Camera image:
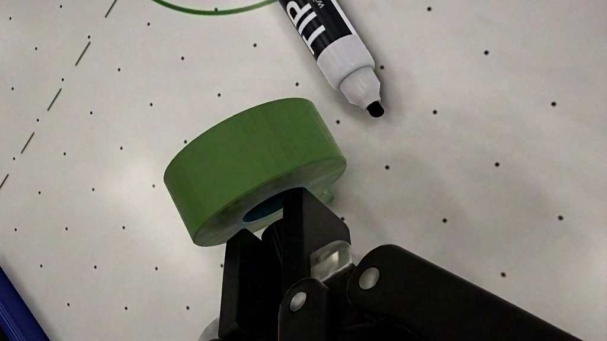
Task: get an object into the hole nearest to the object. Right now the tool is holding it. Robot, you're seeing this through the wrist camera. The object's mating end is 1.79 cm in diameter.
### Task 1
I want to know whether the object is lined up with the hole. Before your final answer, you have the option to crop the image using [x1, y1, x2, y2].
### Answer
[200, 160, 330, 290]
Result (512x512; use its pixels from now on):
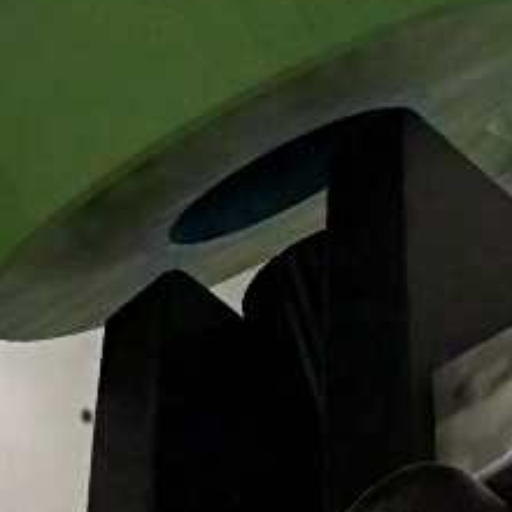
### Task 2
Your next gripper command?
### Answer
Tilt the object's tail end 7° right and 17° farther from the camera, pivoting on its leading end. Then push it straight in.
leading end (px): (341, 273)
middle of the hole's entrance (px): (288, 177)
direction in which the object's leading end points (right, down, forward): [-0.33, -0.78, 0.53]
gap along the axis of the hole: 8 mm
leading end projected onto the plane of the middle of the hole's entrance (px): (289, 176)
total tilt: 19°
